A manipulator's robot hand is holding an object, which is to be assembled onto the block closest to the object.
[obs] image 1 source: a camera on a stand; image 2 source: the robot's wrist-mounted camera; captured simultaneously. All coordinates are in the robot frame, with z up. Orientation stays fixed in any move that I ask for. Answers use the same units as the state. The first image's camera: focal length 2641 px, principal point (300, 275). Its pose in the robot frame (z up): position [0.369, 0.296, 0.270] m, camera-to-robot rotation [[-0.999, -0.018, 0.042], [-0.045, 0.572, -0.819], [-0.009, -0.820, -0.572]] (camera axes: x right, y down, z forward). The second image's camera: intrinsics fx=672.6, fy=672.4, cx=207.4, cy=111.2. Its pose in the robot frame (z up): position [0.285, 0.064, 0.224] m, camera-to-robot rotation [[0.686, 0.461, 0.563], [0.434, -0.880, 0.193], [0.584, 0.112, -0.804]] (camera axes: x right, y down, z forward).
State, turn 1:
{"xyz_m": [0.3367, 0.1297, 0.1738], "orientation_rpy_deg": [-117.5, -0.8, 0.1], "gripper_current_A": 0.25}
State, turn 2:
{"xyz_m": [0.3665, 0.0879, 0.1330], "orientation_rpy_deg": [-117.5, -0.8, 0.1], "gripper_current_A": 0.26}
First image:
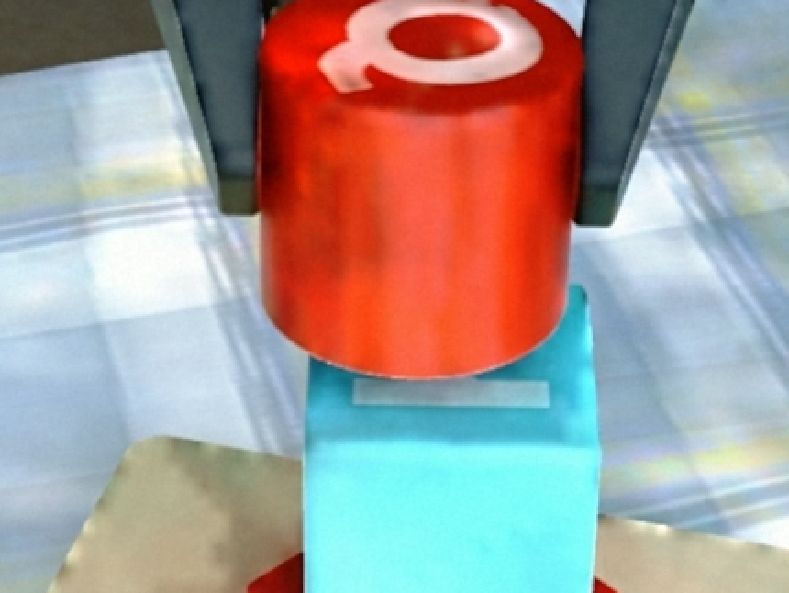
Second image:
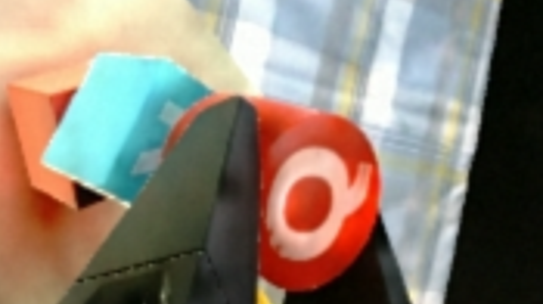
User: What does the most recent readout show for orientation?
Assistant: [-117.5, -0.8, 0.1]
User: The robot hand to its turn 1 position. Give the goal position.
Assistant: [0.3367, 0.1297, 0.1738]
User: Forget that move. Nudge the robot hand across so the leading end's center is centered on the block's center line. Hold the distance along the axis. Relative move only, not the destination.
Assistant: [-0.0040, -0.0003, 0.0000]
